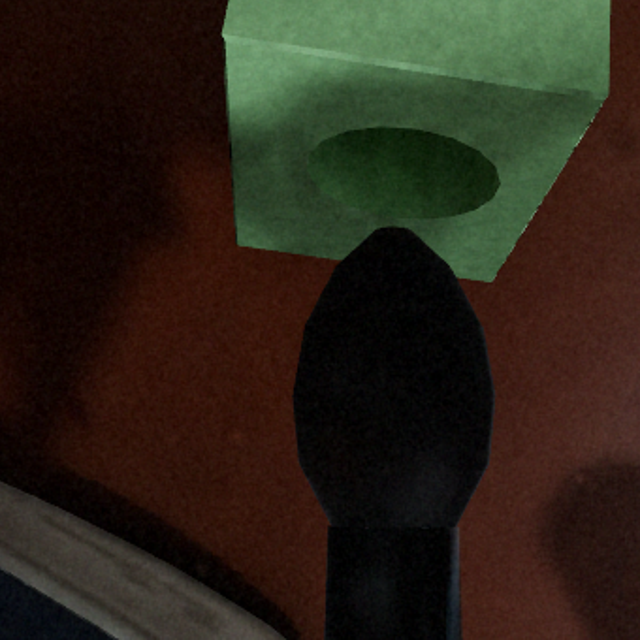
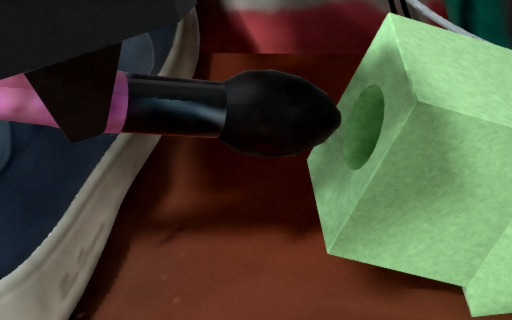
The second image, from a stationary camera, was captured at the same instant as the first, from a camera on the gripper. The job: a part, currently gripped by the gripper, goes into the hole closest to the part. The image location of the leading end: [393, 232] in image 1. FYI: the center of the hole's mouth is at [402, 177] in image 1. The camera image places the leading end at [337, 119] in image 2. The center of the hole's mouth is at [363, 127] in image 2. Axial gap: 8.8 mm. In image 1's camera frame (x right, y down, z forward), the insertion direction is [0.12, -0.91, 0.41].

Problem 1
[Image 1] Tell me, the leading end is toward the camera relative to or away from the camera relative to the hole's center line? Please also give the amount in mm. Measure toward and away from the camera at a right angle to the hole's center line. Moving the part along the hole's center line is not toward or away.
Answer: 0 mm
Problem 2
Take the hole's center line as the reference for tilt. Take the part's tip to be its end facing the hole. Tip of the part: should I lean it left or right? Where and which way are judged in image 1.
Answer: Right.
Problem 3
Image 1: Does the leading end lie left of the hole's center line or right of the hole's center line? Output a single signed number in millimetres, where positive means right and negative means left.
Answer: 0
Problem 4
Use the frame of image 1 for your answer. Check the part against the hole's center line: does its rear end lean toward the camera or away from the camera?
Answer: Away
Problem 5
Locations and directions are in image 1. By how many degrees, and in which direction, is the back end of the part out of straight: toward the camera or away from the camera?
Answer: 8°, away from the camera
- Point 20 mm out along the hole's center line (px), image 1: [387, 307]
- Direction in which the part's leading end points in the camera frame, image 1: [0.01, -0.96, 0.28]
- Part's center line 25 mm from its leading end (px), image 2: [262, 113]
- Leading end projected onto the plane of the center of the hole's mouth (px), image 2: [363, 126]
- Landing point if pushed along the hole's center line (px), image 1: [399, 176]
